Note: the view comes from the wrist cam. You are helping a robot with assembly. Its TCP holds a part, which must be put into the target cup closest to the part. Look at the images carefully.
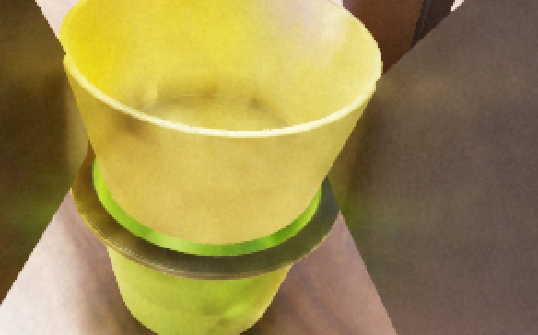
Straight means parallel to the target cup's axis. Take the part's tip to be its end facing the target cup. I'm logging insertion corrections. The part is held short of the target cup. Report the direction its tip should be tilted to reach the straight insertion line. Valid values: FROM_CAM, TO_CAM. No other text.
TO_CAM
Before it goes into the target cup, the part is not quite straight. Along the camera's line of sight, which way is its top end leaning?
Toward the camera
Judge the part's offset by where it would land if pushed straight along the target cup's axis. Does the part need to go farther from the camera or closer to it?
Farther from the camera, by 4 mm.
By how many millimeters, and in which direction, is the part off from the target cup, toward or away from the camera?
4 mm toward the camera
